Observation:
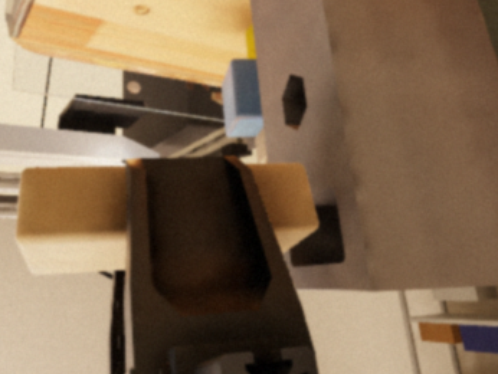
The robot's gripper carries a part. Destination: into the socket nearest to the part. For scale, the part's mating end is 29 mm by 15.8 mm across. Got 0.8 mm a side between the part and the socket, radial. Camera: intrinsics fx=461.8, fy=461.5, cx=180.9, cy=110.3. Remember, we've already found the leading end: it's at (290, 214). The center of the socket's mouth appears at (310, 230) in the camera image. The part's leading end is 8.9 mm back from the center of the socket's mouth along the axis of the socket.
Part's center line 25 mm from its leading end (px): (189, 218)
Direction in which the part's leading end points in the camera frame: [0.98, 0.01, 0.19]
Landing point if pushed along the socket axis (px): (324, 214)
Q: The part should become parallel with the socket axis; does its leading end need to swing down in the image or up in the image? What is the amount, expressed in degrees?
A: Down, 1°
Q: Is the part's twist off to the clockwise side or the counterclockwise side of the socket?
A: counterclockwise
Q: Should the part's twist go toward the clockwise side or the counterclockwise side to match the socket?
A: clockwise
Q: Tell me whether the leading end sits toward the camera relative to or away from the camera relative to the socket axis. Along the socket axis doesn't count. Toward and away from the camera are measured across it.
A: Toward
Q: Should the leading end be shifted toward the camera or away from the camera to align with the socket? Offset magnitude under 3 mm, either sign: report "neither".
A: Away
